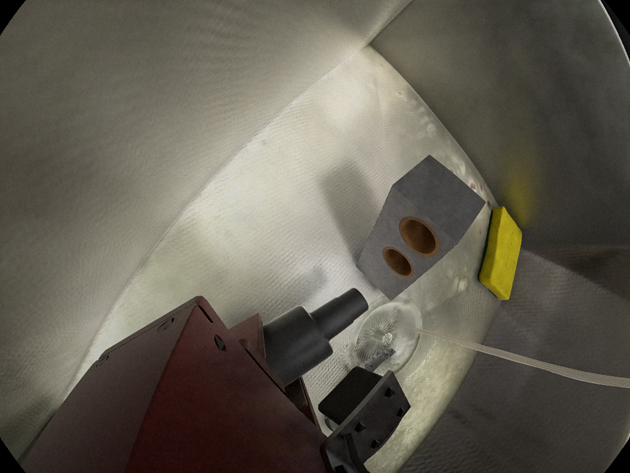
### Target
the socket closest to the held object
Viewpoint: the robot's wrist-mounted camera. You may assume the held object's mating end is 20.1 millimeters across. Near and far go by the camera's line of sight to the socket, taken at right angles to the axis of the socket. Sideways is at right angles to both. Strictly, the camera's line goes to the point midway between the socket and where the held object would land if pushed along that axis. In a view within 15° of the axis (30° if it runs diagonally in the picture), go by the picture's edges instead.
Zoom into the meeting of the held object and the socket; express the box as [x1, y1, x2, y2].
[270, 200, 480, 410]
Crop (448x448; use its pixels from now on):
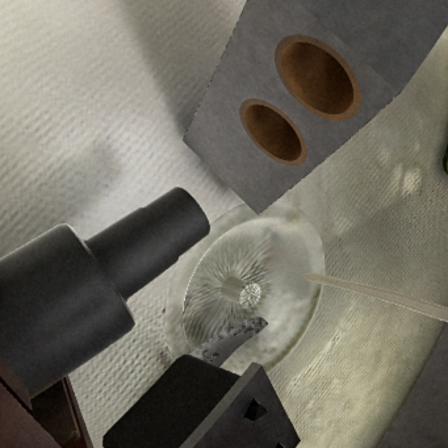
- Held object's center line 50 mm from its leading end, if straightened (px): [65, 325]
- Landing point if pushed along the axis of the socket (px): [261, 141]
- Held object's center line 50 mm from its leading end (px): [50, 306]
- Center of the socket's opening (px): [272, 133]
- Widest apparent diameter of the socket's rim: 72 px
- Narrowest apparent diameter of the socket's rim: 36 px
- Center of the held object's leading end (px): [193, 208]
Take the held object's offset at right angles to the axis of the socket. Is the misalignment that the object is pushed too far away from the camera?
Yes
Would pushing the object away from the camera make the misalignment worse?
Yes
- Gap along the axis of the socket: 31.7 mm
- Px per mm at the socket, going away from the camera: 1.6
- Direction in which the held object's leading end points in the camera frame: [0.83, -0.51, 0.23]
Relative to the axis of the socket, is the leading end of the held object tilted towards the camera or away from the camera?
Towards
